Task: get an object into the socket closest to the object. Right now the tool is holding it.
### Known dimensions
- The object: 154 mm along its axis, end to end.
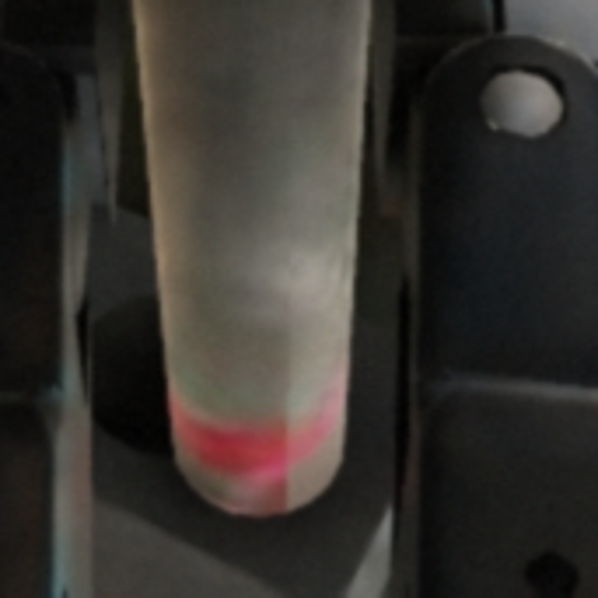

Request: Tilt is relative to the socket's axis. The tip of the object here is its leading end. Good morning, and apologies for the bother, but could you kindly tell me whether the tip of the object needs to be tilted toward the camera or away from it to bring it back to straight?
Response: Toward
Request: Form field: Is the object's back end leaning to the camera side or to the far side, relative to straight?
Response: The back end leans 1.6° to the camera side.
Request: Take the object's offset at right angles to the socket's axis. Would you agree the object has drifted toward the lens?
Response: Yes
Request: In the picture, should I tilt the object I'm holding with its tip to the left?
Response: Yes
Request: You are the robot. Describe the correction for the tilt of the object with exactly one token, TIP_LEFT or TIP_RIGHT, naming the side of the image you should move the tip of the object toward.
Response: TIP_LEFT
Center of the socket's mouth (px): (170, 372)
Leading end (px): (258, 440)
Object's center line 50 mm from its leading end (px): (248, 155)
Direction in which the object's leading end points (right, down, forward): [-0.02, 0.74, 0.68]
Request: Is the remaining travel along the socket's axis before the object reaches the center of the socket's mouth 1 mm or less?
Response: Yes
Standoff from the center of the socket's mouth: 1 mm
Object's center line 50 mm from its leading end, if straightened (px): (306, 149)
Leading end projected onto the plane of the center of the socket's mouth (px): (257, 444)
